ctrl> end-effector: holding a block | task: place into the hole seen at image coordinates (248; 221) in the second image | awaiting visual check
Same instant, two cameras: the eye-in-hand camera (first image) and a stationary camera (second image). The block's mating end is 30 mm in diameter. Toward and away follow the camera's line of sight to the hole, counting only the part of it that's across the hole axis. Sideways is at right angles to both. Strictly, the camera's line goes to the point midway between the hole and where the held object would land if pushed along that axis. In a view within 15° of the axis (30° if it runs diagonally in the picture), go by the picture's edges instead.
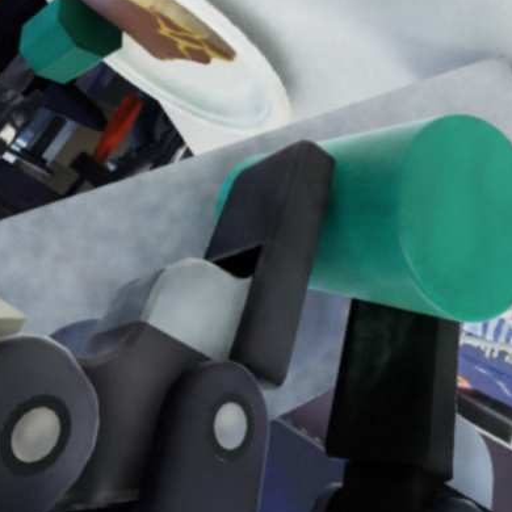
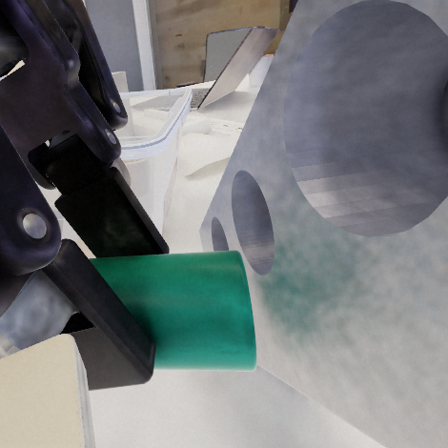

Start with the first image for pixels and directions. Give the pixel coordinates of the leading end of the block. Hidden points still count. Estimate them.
(269, 214)

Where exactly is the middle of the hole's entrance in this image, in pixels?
(283, 305)

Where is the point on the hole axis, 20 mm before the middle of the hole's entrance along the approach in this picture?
(312, 316)

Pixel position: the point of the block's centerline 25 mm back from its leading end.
(330, 214)

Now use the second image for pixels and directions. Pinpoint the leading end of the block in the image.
(246, 305)

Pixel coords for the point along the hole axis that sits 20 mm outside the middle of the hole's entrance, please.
(184, 231)

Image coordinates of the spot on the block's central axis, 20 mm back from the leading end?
(175, 306)

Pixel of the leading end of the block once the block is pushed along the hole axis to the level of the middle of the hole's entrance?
(269, 301)

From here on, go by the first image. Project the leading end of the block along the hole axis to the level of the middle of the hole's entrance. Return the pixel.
(262, 215)

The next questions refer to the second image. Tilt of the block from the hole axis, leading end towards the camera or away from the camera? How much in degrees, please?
11.4° towards

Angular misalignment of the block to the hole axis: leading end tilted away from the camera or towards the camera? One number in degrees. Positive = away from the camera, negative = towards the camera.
-11.4

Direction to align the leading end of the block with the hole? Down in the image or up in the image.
up

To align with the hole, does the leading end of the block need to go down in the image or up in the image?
up

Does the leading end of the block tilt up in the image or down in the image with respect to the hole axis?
down
